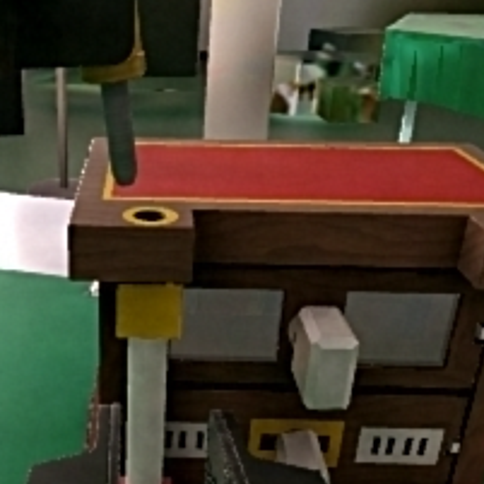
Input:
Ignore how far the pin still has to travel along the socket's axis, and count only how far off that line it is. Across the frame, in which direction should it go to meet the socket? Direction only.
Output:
right

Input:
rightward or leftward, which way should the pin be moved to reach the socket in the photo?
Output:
rightward

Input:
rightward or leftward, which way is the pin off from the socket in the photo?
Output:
leftward

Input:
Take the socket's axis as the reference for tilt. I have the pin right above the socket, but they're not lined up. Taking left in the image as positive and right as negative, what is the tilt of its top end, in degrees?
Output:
7°

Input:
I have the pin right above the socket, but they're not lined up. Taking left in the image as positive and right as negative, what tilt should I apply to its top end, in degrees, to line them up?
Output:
-7°

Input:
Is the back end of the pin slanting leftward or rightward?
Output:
It slants leftward.

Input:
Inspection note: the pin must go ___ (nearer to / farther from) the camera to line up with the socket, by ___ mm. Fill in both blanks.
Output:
Farther from, 4 mm

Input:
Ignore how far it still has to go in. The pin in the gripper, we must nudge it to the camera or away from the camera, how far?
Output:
Away from the camera, 4 mm.

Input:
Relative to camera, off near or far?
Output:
Near
